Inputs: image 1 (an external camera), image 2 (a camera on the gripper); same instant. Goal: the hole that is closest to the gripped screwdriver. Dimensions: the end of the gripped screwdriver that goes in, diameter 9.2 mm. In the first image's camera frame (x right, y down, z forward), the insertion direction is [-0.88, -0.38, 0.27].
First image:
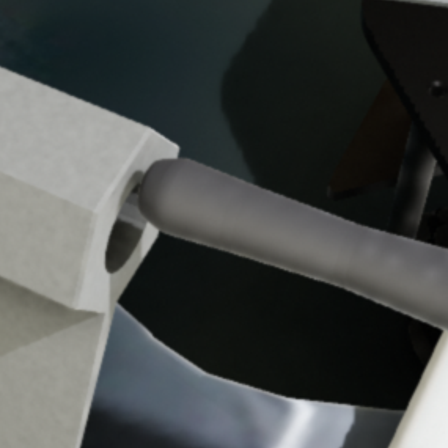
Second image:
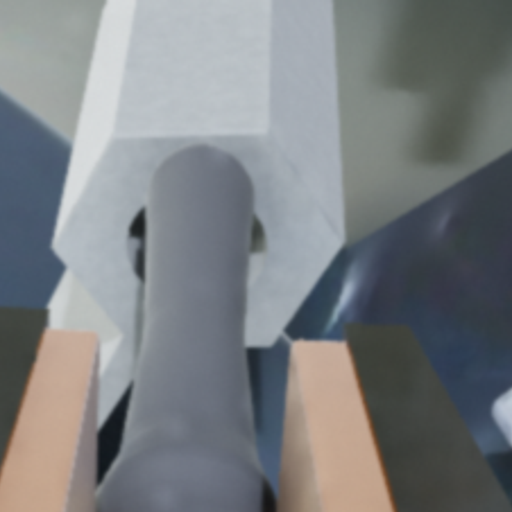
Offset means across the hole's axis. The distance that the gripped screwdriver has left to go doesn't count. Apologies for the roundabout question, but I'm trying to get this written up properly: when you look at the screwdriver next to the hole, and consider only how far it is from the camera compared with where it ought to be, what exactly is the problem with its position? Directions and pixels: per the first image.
It's too close to the camera
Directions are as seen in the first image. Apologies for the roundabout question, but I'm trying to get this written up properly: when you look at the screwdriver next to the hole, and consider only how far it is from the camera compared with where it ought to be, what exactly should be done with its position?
Move it farther from the camera
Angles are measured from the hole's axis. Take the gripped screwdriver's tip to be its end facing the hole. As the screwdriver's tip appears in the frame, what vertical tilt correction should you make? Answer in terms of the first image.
Tip tilted up
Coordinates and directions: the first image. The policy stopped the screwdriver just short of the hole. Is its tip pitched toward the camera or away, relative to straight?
Its tip is pitched away from the camera.
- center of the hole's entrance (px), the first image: (130, 225)
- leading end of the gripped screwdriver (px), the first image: (142, 184)
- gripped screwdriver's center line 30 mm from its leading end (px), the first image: (378, 265)
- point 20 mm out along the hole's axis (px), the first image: (274, 287)
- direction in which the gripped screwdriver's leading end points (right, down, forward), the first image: [-0.89, -0.32, 0.32]
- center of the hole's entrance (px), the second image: (196, 248)
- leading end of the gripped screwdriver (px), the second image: (201, 174)
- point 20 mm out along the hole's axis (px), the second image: (185, 382)
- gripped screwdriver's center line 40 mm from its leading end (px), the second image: (188, 446)
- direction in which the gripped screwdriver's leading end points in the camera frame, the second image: [0.04, -0.62, 0.78]
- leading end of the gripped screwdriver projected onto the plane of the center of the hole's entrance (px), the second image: (202, 164)
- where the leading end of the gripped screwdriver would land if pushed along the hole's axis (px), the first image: (130, 179)
